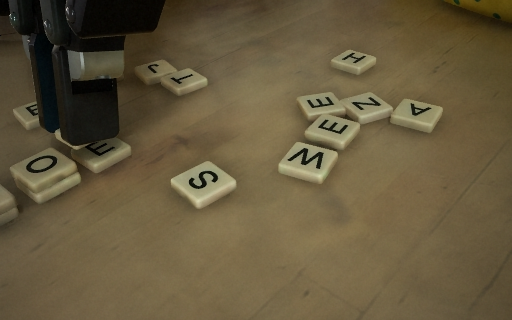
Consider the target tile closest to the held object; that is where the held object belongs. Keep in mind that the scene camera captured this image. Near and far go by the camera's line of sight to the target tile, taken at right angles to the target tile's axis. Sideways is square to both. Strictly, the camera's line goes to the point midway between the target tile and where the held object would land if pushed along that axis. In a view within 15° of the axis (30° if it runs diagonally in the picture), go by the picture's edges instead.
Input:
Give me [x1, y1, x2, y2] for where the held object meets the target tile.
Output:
[10, 60, 150, 200]
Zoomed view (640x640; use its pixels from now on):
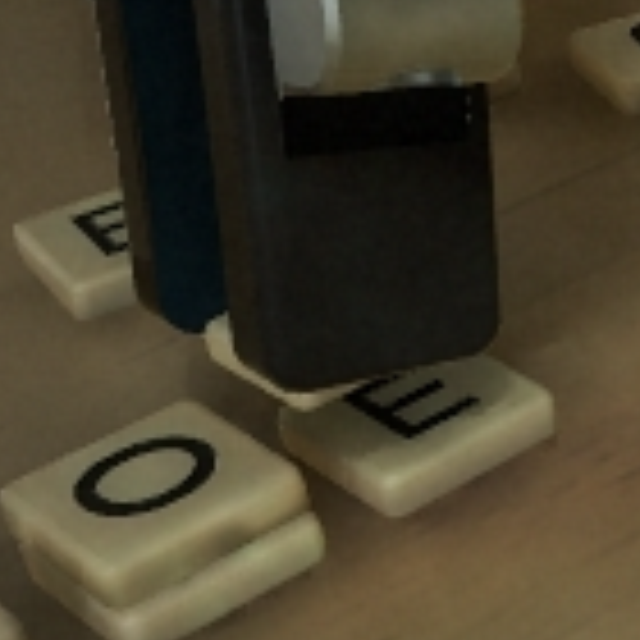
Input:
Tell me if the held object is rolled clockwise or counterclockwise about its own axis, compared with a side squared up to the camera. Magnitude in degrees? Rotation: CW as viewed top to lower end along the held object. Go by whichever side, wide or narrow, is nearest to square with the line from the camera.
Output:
Counterclockwise, 20.4°
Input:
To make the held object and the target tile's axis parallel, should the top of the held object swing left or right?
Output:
Right
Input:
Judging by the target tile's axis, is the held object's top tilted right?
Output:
No
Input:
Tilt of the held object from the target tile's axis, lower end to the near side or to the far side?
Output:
Near side
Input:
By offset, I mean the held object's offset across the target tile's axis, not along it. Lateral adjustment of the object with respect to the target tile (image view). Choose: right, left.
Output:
Right
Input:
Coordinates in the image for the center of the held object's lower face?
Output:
(349, 339)
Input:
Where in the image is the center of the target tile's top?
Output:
(413, 399)
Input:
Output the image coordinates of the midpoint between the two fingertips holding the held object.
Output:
(324, 328)
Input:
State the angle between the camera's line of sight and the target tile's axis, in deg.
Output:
58.5°
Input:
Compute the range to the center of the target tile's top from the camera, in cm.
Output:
21.7 cm
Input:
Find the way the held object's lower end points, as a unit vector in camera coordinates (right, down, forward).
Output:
[0.14, 0.84, 0.53]
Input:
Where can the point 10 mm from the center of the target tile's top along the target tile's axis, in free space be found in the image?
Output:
(389, 307)
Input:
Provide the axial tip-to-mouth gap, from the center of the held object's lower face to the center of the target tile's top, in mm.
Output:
7.5 mm
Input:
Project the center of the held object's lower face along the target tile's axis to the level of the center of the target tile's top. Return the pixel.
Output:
(368, 407)
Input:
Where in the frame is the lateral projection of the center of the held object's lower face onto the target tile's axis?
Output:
(395, 331)
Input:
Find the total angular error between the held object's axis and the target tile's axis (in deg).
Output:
7.0°
